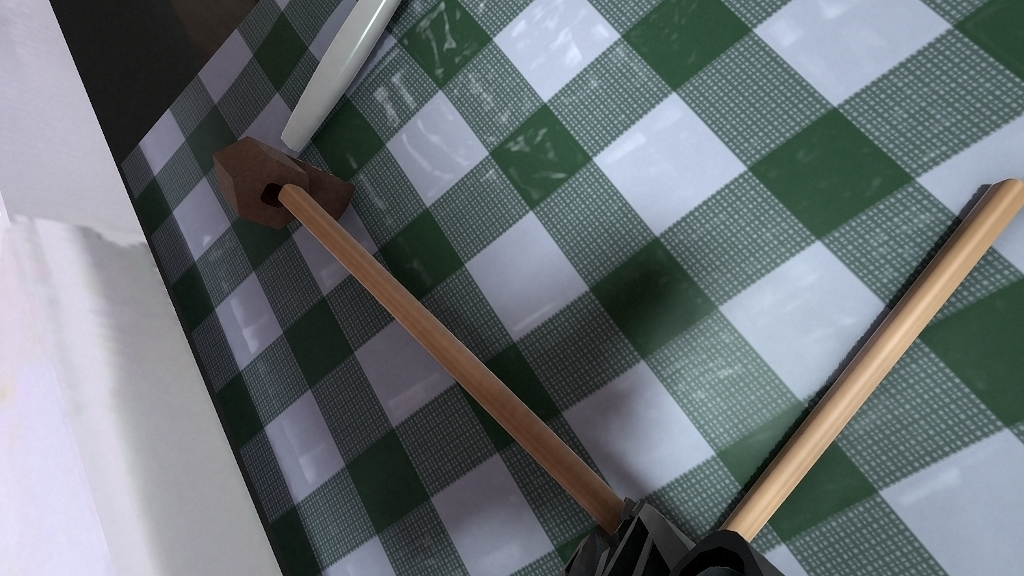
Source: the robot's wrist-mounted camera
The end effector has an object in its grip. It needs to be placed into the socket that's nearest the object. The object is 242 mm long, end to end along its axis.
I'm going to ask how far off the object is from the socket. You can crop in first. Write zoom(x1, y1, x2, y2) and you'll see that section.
zoom(250, 150, 360, 260)
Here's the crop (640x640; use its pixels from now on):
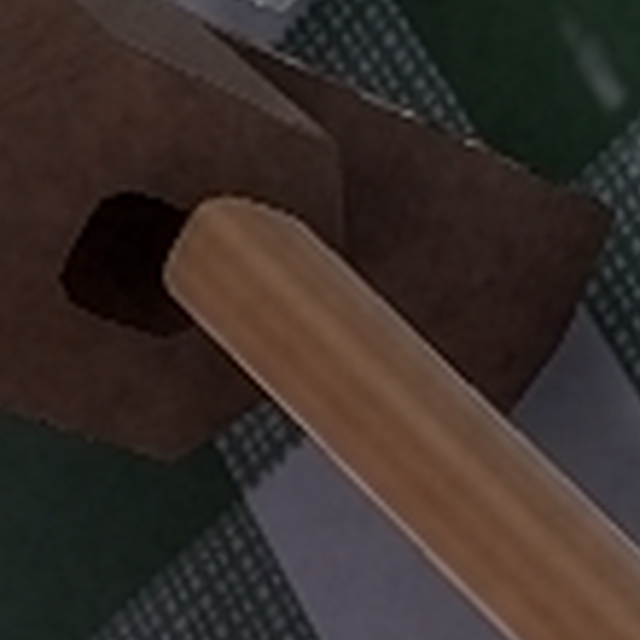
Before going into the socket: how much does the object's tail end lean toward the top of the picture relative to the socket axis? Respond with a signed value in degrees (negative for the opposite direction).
-15
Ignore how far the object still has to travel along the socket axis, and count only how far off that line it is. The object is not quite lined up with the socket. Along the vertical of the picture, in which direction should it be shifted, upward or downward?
Downward
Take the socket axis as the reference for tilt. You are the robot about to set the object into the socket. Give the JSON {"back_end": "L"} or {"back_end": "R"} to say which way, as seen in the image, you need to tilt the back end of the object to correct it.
{"back_end": "L"}
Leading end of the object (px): [224, 244]
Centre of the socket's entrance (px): [147, 265]
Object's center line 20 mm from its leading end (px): [463, 481]
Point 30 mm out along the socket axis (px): [394, 529]
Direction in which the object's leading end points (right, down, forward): [-0.73, -0.63, 0.28]
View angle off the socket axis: 27°
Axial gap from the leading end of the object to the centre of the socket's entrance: 3.7 mm
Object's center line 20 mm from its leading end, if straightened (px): [390, 412]
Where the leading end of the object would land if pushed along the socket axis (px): [197, 217]
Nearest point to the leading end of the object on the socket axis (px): [173, 293]
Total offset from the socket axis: 3.4 mm
